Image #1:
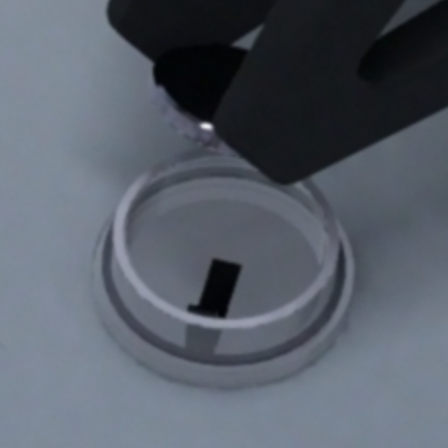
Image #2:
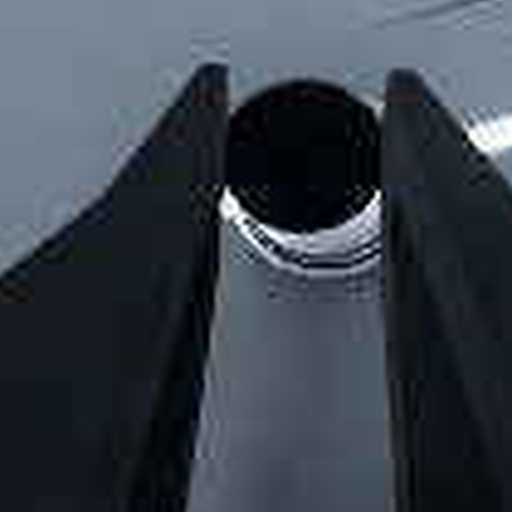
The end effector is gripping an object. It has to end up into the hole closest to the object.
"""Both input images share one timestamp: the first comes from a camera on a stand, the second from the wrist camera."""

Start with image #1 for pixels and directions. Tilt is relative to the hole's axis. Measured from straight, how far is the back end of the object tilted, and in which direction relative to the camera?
22.0°, away from the camera

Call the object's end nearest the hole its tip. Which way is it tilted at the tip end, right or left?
left

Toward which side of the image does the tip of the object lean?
Left
